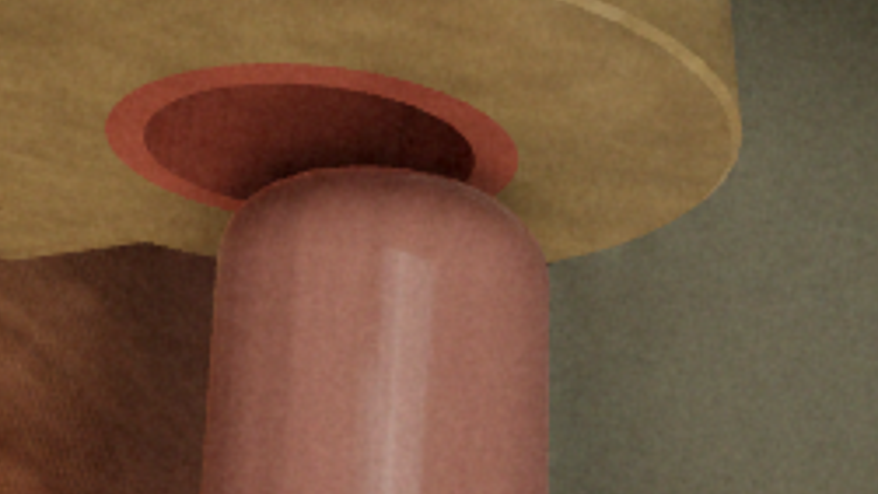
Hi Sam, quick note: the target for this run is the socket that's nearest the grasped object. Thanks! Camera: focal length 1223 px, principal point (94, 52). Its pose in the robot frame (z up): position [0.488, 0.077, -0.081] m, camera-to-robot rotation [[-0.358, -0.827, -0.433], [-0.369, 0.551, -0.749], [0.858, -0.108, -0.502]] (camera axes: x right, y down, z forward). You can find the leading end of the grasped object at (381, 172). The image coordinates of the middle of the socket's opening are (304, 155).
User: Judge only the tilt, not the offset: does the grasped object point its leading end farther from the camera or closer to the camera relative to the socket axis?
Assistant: closer
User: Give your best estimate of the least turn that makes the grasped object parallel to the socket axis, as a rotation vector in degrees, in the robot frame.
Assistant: [3, 2, -12]
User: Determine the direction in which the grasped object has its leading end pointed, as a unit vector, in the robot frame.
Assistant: [0.67, -0.74, 0.07]
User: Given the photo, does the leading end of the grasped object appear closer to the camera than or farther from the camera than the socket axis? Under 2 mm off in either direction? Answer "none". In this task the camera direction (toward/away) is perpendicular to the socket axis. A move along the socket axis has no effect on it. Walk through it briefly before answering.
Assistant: Leading end at (381, 172), socket at (304, 155)
Gap along the axis ≈ 2.2 mm
Pushed straight in, it lands at (382, 149)
Its miss has a component of 11.3 px closer to the camera
Scale that way ≈ 4.12 px/mm
Offset = 11.3 / 4.12 = 2.7 mm
So: closer
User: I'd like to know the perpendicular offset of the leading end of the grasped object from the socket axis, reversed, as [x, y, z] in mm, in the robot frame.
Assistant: [0.0, 0.0, -7.6]
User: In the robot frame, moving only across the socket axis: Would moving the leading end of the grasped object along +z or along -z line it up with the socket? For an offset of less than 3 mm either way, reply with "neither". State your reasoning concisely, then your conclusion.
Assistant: Move right ≈ -7.1 mm, along [-0.31, -0.18, 0.93]
Move farther from the camera ≈ 2.7 mm, along [-0.81, -0.46, -0.36]
z: -7.1 × 0.93 + 2.7 × -0.36 = -7.6 mm
So: -z
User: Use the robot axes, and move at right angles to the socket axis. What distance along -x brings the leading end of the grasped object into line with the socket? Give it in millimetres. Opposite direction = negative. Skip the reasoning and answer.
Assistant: 0.0
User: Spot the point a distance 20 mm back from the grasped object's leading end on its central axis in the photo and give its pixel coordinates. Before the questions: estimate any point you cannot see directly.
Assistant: (373, 397)
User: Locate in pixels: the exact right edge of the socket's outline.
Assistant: (474, 167)
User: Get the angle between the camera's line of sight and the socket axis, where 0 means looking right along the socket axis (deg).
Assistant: 67°
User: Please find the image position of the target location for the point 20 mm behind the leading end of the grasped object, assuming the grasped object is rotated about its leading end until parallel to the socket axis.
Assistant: (371, 392)
